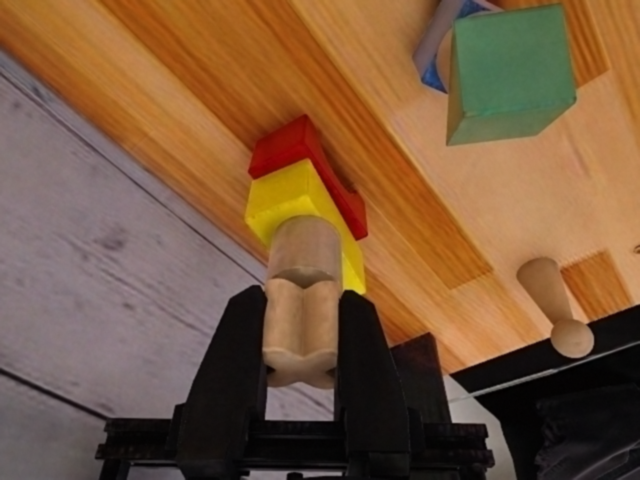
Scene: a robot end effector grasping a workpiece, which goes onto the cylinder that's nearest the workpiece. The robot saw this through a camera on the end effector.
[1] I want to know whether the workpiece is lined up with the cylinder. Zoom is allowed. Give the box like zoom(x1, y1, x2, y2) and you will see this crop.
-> zoom(210, 210, 410, 410)
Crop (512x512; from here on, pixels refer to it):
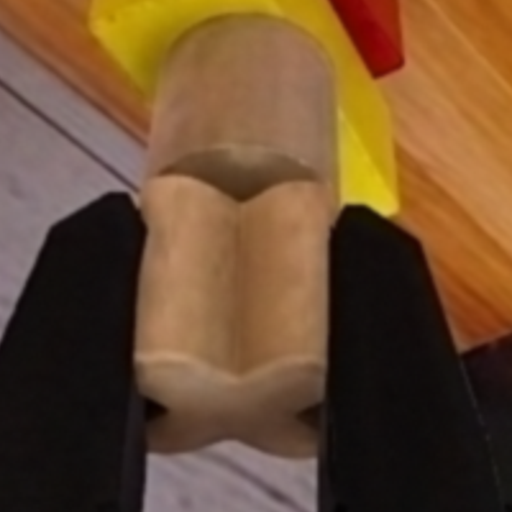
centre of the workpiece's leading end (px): (238, 236)
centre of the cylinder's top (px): (240, 218)
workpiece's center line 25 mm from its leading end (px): (231, 413)
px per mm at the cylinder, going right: 7.2
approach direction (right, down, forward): [0.01, -0.65, 0.76]
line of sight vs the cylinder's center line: 48°
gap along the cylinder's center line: 5.9 mm
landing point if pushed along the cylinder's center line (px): (240, 203)
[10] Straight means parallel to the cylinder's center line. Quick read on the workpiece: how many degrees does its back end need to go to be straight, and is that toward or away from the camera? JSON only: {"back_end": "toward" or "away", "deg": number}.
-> {"back_end": "toward", "deg": 7}
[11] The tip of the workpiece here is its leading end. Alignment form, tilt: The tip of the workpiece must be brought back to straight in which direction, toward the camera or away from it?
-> The tip must be brought back 7° away from the camera.
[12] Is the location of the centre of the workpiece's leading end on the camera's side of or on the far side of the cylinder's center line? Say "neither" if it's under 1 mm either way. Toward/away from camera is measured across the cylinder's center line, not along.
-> camera's side
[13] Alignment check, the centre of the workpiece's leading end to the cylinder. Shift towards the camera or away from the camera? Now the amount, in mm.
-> away, 3.1 mm
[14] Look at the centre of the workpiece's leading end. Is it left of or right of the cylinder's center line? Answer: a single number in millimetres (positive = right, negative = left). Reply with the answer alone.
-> -0.1
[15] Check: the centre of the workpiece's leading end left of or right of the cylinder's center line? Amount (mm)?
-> left, 0.1 mm
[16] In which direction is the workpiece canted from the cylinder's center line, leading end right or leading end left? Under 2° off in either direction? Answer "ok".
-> ok
